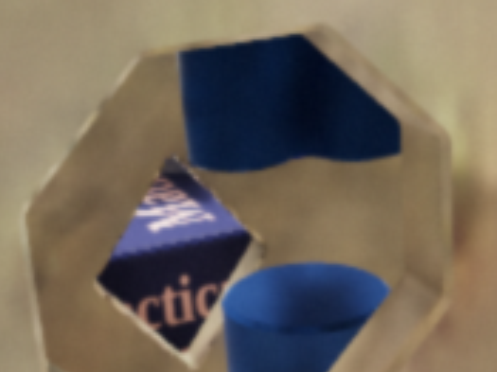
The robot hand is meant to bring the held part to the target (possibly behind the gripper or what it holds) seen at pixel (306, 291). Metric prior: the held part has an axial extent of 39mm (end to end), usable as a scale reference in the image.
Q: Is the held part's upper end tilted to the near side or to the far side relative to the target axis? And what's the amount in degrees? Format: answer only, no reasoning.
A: near side, 1°
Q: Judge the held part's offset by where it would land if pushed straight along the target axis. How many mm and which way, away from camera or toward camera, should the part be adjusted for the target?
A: 5.9 mm toward the camera.
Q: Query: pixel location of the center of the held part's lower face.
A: [297, 135]
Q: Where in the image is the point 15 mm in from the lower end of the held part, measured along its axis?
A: [291, 46]
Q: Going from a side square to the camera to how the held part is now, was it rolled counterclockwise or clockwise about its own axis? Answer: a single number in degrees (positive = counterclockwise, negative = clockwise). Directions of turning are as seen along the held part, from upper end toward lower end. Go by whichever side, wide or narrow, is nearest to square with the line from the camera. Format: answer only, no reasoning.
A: 3
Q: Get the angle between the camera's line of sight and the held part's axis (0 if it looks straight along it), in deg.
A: 74°
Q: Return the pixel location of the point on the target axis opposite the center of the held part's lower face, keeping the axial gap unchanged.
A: [297, 144]
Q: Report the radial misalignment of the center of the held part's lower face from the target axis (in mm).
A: 5.9 mm
